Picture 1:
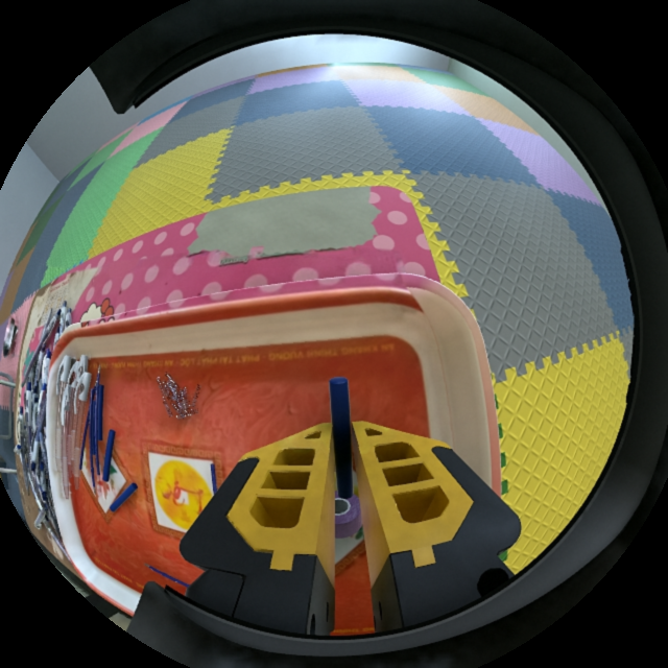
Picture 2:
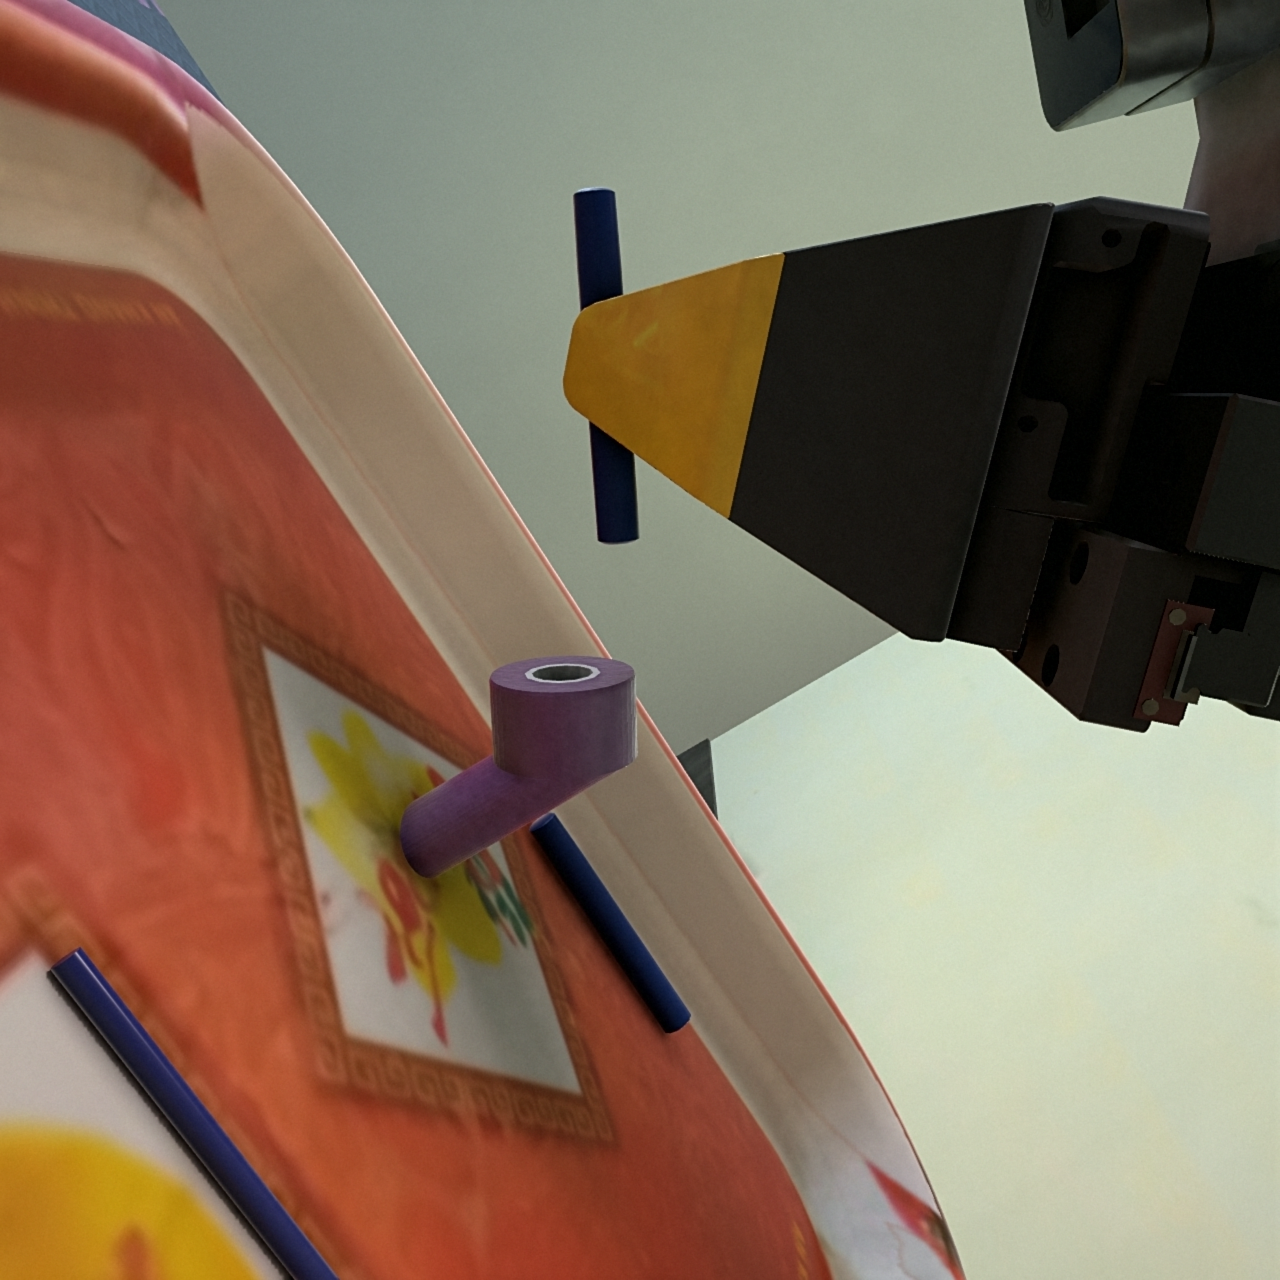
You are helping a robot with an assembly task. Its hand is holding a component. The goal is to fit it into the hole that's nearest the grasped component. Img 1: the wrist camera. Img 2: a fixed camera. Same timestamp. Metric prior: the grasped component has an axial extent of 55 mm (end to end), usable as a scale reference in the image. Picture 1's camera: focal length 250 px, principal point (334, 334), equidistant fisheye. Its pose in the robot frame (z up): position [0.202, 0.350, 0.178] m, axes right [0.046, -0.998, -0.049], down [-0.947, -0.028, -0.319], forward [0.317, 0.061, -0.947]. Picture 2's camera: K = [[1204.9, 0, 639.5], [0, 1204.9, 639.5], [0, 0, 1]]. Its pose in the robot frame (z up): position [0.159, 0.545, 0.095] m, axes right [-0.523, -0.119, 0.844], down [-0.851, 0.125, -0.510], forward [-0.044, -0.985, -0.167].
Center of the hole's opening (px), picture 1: (338, 506)
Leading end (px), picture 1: (345, 494)
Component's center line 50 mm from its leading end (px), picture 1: (339, 392)
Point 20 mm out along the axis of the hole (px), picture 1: (335, 481)
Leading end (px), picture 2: (619, 542)
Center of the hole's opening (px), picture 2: (562, 673)
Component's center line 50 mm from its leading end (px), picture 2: (596, 224)
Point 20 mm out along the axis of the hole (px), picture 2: (558, 552)
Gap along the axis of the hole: 21 mm
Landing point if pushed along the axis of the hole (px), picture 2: (622, 665)
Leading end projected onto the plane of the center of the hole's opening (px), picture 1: (348, 519)
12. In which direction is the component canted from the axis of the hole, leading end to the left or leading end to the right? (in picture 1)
Left
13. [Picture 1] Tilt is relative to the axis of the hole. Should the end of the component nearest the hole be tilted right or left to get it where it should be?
right
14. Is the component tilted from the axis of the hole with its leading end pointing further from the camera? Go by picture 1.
No
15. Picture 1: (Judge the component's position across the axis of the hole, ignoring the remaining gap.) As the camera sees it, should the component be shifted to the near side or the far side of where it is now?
the far side
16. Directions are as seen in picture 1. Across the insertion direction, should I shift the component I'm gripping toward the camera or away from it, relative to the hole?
I should shift it away from the camera.
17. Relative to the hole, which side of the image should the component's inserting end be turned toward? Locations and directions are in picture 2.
Left
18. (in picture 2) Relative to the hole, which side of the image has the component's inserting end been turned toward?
Right
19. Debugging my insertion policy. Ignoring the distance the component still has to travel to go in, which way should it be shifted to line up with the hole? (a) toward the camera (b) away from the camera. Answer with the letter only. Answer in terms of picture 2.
a
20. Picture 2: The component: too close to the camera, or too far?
Too far
